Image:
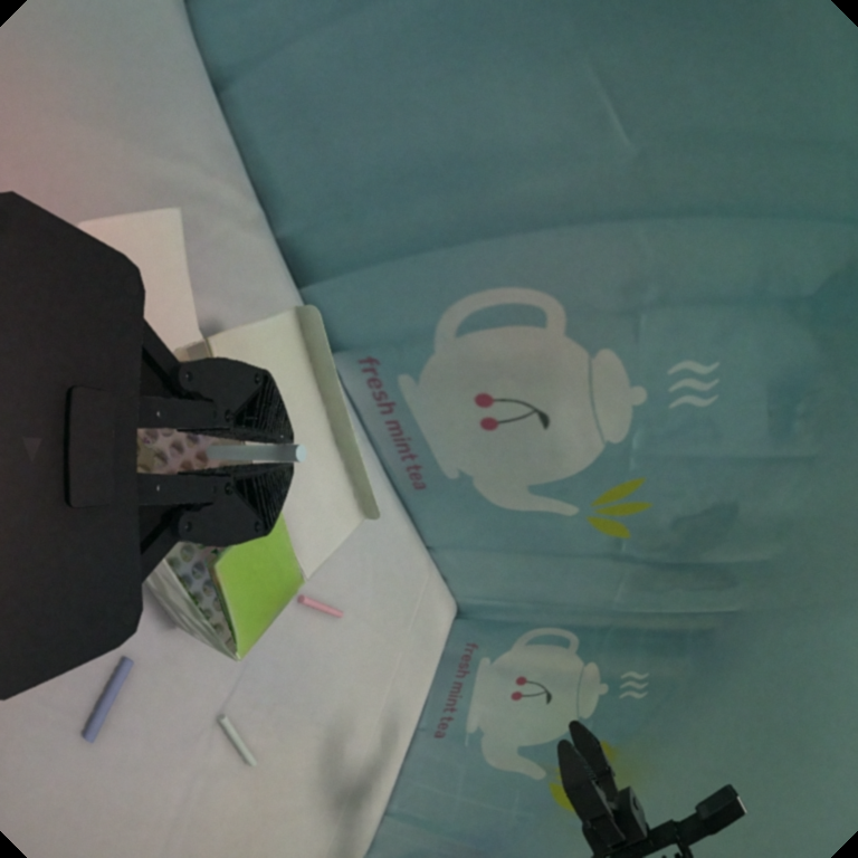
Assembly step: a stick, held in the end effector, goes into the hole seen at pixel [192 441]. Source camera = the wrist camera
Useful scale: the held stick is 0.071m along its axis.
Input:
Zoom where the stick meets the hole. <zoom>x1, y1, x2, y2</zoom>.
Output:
<zoom>160, 390, 280, 510</zoom>
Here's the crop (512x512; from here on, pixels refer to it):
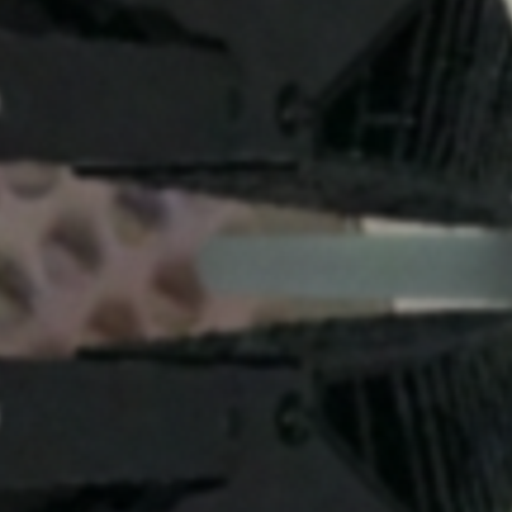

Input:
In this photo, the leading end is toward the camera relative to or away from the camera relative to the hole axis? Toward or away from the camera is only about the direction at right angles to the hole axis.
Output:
away

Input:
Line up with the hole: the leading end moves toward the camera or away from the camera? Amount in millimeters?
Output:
12.0 mm toward

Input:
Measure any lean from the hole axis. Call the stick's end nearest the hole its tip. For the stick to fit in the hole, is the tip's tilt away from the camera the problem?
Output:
No

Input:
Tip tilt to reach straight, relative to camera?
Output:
5.3° away from the camera.
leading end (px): (215, 264)
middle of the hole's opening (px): (136, 217)
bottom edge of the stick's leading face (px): (216, 292)
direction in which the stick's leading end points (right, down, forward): [-0.94, 0.03, 0.34]
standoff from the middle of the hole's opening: 2.4 mm
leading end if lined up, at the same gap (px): (145, 217)
